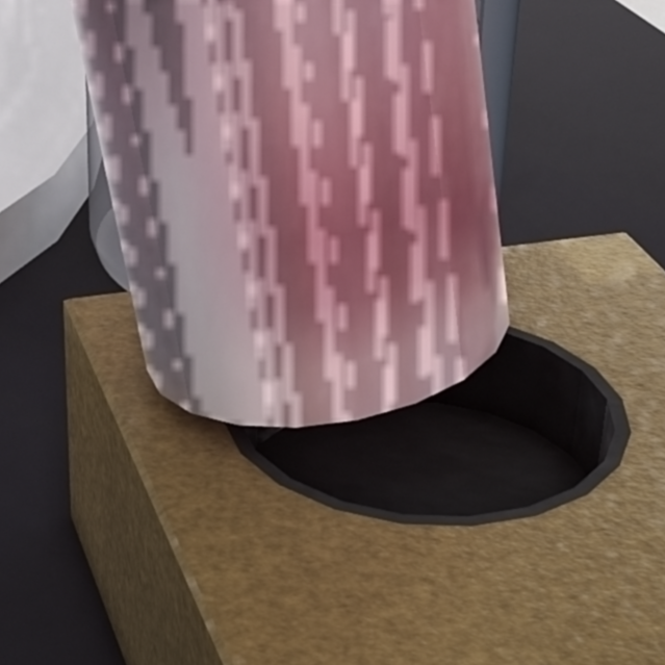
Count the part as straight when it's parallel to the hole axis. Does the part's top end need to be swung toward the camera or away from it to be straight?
The top end needs to be swung toward the camera.

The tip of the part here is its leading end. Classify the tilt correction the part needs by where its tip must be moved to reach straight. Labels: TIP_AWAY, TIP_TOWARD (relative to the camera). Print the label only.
TIP_AWAY

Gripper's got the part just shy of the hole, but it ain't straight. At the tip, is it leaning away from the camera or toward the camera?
Toward

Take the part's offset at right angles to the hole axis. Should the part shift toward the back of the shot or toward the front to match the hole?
Toward the front

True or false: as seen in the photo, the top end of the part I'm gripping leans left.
True

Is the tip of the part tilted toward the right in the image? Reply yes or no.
yes

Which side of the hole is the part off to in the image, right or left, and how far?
Left, 11 mm

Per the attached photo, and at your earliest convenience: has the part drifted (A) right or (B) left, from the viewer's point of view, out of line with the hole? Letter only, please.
B
